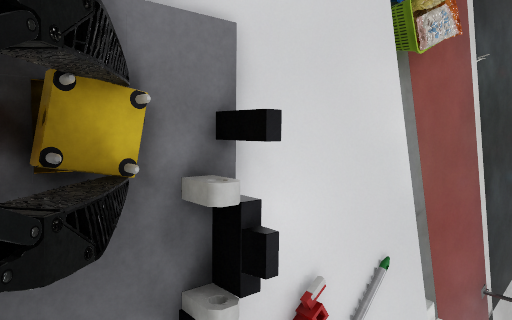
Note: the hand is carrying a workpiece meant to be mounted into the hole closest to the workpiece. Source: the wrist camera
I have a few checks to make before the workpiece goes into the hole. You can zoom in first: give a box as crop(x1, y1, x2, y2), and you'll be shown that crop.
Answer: crop(0, 10, 200, 210)
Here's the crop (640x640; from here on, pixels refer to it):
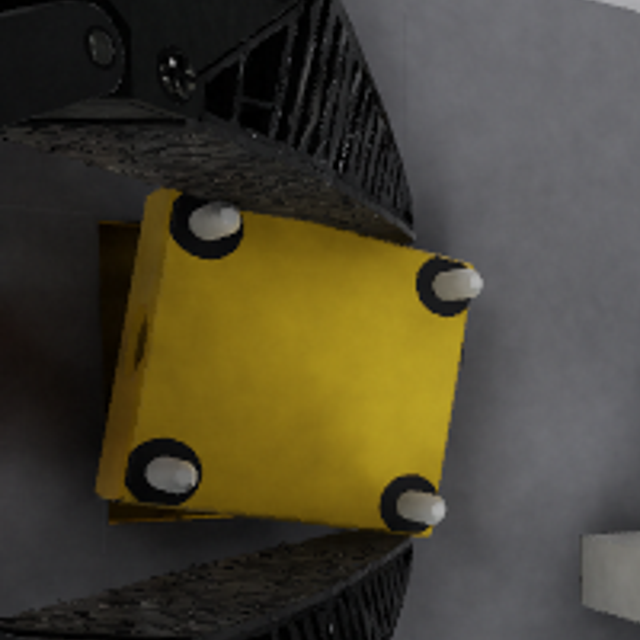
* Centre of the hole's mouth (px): [266, 375]
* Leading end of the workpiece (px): [276, 373]
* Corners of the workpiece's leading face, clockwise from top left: [145, 196], [431, 272], [389, 527], [93, 492]
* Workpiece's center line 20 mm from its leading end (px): [316, 373]
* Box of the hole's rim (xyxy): [94, 215, 410, 528]
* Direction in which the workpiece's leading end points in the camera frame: [-0.65, -0.06, 0.76]
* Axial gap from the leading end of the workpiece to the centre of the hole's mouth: 3.5 mm
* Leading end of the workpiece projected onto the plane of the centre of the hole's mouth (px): [270, 373]
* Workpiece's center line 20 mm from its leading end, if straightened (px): [315, 373]
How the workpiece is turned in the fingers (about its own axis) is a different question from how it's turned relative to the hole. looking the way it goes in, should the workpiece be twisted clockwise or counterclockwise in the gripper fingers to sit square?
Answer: counterclockwise
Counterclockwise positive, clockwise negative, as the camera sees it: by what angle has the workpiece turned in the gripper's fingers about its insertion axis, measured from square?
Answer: -9°
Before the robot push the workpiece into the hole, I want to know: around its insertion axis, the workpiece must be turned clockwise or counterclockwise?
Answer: Counterclockwise
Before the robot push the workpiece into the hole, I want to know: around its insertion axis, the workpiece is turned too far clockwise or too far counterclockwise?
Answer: Too far clockwise
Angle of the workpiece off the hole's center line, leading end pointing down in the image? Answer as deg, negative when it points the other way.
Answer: 0
